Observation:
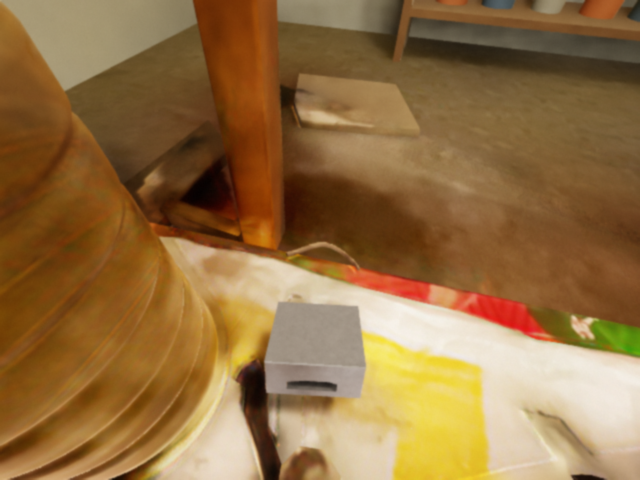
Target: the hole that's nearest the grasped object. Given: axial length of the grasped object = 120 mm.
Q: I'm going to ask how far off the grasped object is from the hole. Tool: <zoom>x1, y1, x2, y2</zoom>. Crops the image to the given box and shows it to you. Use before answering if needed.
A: <zoom>250, 340, 390, 480</zoom>
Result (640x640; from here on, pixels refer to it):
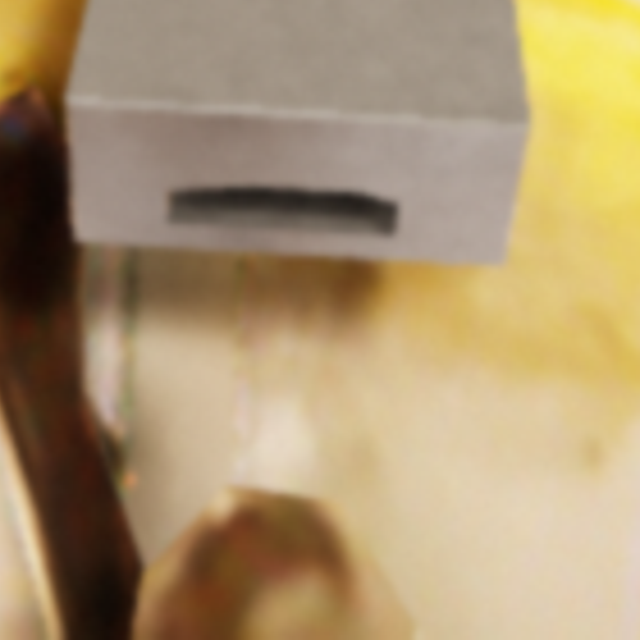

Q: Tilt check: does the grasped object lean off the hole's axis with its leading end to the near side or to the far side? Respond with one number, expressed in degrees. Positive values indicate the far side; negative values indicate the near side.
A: 22

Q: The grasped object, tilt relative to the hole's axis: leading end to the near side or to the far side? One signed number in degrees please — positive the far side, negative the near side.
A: 22

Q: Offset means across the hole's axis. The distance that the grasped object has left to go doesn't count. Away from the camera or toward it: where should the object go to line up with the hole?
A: Away from it

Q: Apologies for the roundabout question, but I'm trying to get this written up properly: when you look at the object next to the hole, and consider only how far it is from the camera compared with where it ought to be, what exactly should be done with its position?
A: Move it farther from the camera

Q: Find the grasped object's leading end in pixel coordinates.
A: (277, 501)

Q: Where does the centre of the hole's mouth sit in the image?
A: (281, 209)

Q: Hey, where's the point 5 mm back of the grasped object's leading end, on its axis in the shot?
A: (275, 564)

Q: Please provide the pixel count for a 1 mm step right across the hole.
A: 12.0

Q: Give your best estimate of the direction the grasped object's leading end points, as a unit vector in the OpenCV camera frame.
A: [0.00, -0.10, 1.00]

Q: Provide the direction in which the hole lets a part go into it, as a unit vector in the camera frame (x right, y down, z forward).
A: [0.03, -0.47, 0.88]

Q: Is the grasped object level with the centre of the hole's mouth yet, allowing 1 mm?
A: no

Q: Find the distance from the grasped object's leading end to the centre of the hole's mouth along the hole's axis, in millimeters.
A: 22.5 mm

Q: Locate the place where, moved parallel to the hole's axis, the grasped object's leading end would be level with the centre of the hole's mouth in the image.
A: (292, 202)
